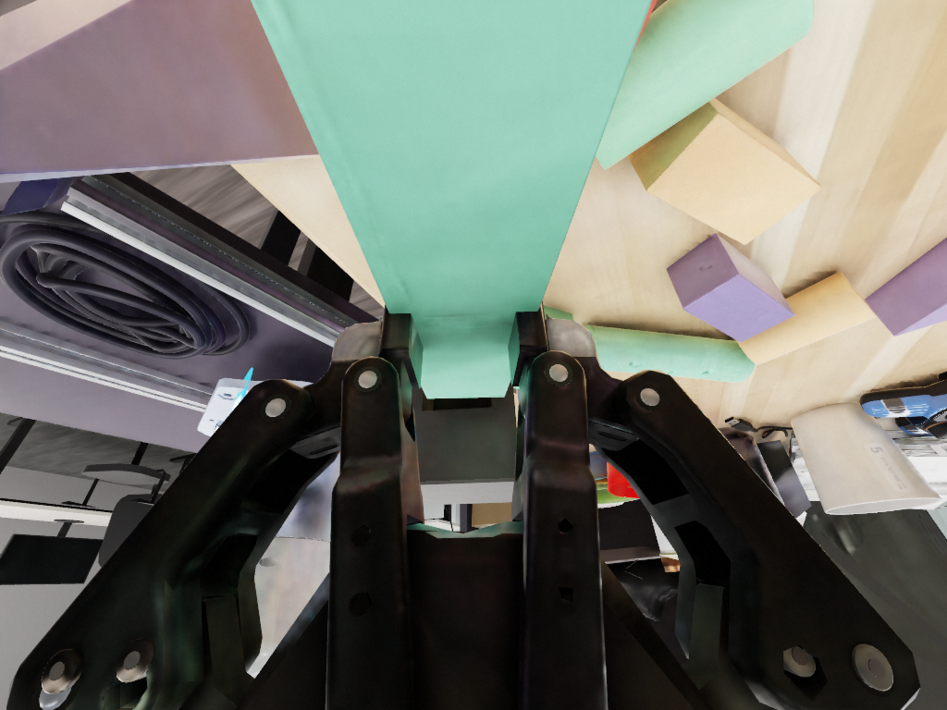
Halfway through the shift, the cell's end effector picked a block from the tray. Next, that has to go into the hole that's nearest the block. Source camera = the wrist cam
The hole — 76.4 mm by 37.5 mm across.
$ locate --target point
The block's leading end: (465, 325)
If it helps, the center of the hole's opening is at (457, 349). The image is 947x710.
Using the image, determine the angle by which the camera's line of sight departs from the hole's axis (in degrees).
35°

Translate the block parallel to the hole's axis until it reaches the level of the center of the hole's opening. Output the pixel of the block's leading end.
(471, 358)

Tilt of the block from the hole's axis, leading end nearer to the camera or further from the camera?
Further

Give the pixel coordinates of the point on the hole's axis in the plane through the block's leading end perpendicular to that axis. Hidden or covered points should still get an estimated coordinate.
(449, 316)

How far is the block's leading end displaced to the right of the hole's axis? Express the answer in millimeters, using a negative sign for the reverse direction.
+7.0

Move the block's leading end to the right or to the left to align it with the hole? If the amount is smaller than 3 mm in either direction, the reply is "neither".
Left

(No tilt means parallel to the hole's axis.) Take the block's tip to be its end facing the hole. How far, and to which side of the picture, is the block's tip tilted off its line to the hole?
4° to the left

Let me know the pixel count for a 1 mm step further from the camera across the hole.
1.4

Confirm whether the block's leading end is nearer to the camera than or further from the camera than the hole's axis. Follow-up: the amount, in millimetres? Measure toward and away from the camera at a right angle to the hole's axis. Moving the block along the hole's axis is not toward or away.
Nearer, 8.2 mm

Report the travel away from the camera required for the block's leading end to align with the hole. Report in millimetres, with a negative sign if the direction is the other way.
+8.2

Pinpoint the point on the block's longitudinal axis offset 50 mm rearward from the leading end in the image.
(463, 267)
